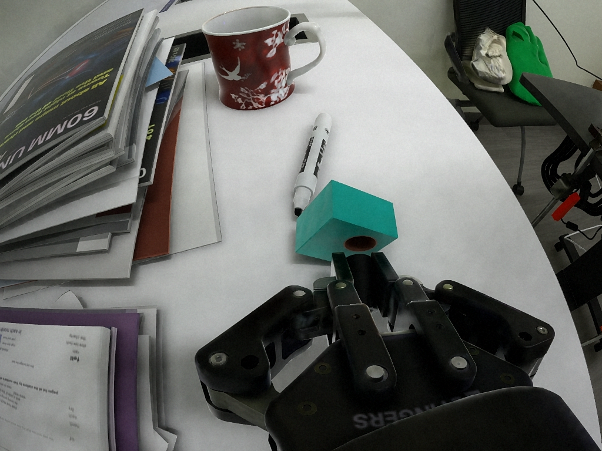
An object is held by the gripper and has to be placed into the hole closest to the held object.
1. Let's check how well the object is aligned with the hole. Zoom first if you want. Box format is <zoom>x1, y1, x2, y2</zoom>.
<zoom>320, 210, 420, 310</zoom>
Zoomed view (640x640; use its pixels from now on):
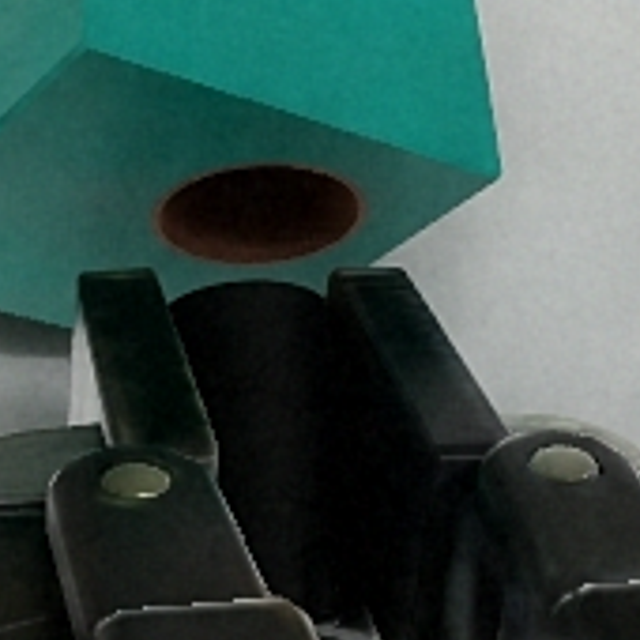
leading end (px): (241, 314)
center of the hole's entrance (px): (259, 216)
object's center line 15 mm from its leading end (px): (256, 467)
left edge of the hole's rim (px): (158, 224)
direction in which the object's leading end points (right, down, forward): [-0.01, -0.86, 0.51]
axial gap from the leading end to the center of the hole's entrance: 7.8 mm
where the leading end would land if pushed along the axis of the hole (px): (237, 240)
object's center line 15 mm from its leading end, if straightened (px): (249, 465)
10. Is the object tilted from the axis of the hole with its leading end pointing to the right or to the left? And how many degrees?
2 degrees left
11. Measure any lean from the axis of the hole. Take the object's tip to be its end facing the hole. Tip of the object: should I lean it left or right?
Right.
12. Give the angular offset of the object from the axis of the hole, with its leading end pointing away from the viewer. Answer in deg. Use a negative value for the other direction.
-2
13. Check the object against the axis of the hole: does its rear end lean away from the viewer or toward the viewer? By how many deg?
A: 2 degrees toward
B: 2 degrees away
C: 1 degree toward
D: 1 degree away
B
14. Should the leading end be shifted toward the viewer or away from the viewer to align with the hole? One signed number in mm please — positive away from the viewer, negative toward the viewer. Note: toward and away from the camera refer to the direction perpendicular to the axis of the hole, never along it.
-4.4
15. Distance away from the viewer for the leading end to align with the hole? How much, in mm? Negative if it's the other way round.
-4.4
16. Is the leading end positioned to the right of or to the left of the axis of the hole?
left
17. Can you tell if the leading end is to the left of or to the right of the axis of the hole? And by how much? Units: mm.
2.3 mm left
